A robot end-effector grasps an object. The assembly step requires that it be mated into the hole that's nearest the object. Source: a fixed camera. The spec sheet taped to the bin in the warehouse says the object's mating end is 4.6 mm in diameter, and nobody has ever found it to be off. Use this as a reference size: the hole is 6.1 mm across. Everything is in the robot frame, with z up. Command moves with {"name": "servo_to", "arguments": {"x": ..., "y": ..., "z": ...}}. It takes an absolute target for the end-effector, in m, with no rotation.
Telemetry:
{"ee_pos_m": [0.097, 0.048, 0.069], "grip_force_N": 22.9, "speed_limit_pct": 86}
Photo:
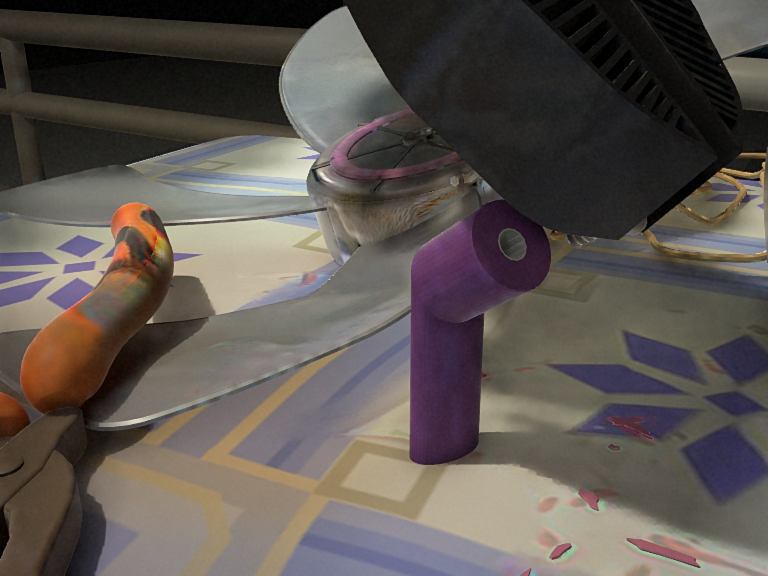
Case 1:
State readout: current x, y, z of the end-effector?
[0.097, 0.048, 0.069]
